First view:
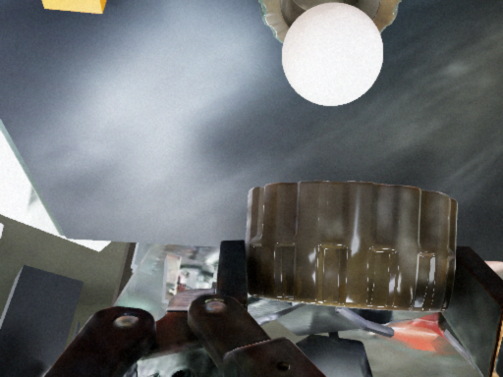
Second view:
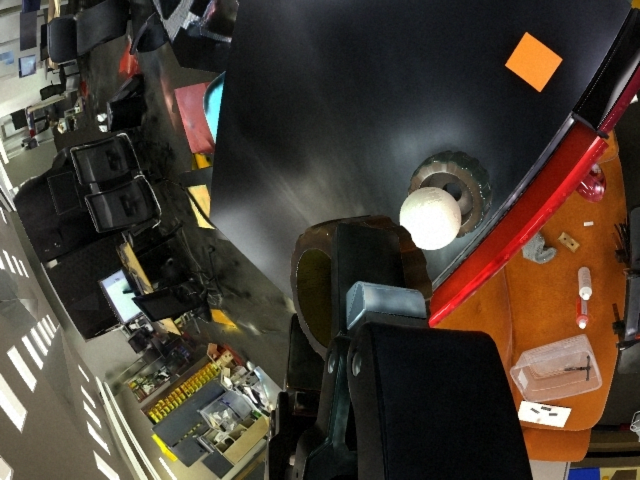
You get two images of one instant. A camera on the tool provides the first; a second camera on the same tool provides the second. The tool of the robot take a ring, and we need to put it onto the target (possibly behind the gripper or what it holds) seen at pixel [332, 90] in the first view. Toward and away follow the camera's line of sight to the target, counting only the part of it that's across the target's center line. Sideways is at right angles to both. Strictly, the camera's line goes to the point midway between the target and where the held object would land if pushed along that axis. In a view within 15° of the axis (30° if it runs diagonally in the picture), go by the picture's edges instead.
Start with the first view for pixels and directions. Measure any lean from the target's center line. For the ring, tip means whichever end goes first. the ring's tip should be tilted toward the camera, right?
no
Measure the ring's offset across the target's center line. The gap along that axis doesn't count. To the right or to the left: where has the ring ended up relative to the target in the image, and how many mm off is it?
To the right, 5.0 mm
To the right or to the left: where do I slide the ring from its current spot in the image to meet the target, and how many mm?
To the left, 5.0 mm
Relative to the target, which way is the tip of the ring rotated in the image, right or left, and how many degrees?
Right, 3 degrees
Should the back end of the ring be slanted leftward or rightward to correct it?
It should be slanted rightward.
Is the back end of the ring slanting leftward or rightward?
It slants leftward.
